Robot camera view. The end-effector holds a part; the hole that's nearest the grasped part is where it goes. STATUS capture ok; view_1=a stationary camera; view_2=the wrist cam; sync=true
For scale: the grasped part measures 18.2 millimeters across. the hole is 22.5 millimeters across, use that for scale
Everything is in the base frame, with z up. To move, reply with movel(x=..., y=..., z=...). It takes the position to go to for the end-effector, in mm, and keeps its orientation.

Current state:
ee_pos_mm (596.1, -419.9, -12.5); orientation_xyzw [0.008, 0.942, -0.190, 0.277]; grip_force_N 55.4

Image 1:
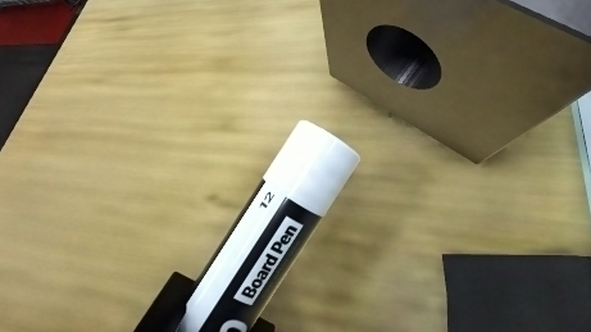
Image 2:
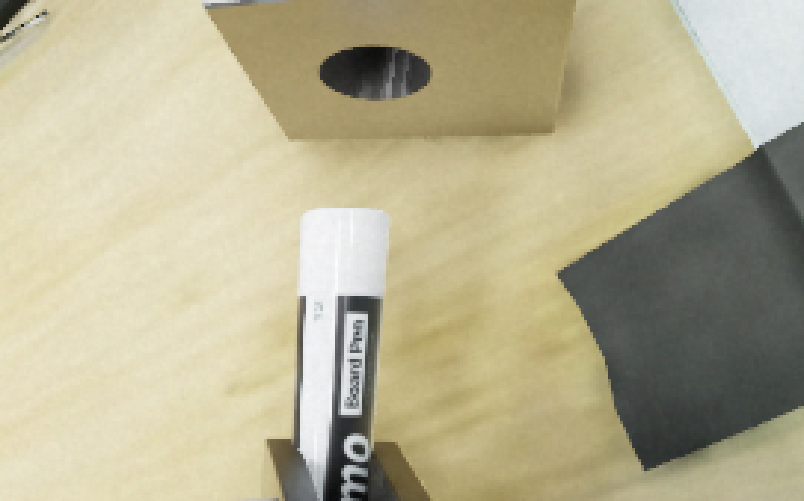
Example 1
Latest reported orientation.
[0.008, 0.942, -0.190, 0.277]
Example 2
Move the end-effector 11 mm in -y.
movel(x=596.1, y=-430.9, z=-12.5)
